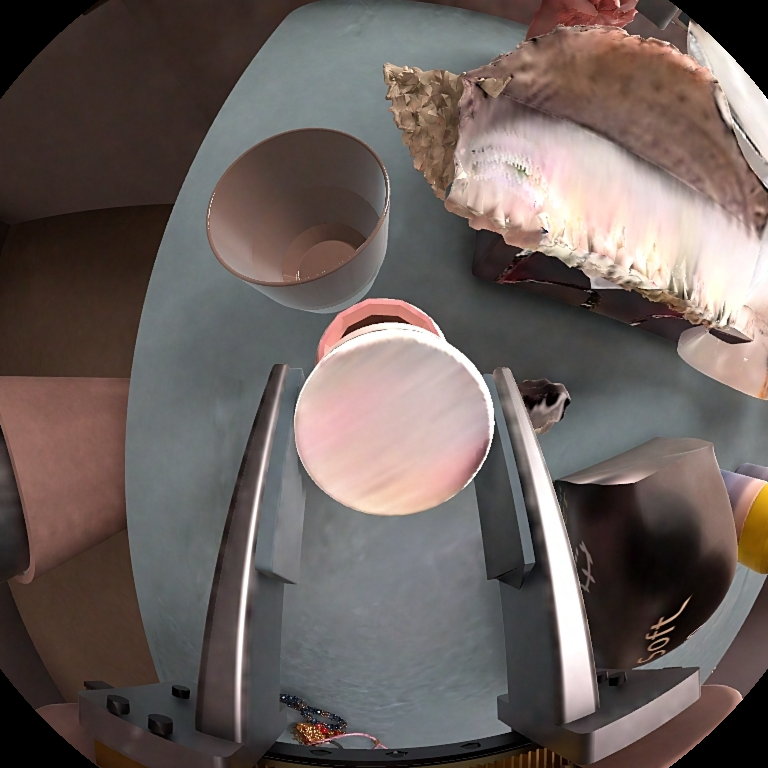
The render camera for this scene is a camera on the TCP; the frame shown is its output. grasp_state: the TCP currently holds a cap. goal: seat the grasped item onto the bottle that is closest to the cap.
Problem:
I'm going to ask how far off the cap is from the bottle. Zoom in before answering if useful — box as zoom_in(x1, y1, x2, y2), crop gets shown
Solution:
zoom_in(310, 220, 630, 540)
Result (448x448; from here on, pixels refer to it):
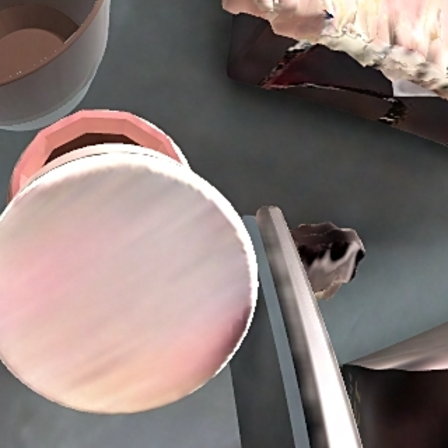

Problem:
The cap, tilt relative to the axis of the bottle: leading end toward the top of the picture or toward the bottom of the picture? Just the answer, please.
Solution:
Up

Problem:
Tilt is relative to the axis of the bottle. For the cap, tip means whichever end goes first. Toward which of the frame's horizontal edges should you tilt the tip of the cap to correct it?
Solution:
Toward the bottom edge

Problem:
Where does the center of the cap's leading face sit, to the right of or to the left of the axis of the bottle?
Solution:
Right

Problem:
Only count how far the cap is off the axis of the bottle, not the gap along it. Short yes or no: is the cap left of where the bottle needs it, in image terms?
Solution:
No

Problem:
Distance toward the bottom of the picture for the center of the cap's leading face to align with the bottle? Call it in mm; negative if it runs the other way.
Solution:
-11.2
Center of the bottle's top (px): [101, 197]
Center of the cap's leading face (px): [113, 258]
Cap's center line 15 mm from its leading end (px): [118, 292]
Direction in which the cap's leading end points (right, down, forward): [-0.04, -0.27, 0.96]

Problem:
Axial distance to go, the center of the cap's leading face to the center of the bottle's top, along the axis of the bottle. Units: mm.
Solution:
Hard to tell from nearly end-on: probably 3 to 14 mm. A look from the side would settle it.
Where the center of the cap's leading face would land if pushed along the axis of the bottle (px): [112, 256]
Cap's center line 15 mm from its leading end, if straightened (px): [114, 265]
